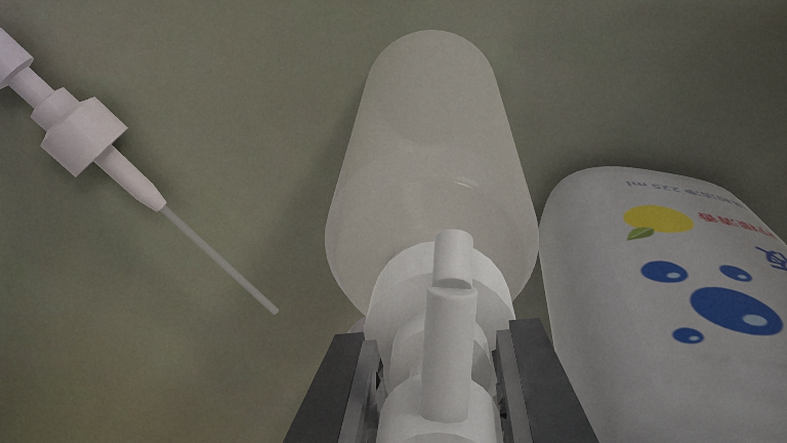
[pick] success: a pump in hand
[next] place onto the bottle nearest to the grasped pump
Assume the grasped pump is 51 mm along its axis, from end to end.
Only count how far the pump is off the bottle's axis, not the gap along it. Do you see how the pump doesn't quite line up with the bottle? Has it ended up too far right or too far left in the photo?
It's ended up too far right.
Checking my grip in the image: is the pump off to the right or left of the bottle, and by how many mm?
Right, 2 mm
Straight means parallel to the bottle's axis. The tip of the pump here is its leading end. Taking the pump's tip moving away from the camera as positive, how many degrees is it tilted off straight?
13°
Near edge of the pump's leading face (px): x=440, y=238
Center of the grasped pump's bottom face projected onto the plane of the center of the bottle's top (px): x=439, y=270
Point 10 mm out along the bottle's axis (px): x=431, y=306
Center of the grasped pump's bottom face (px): x=440, y=305
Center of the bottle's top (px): x=431, y=277
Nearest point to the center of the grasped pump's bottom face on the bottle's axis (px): x=431, y=313
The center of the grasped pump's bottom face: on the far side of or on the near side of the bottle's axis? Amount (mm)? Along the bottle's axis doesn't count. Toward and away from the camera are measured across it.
Near side, 2 mm
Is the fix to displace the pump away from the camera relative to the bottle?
Yes
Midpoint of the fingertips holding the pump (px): x=441, y=377
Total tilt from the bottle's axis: 13 degrees
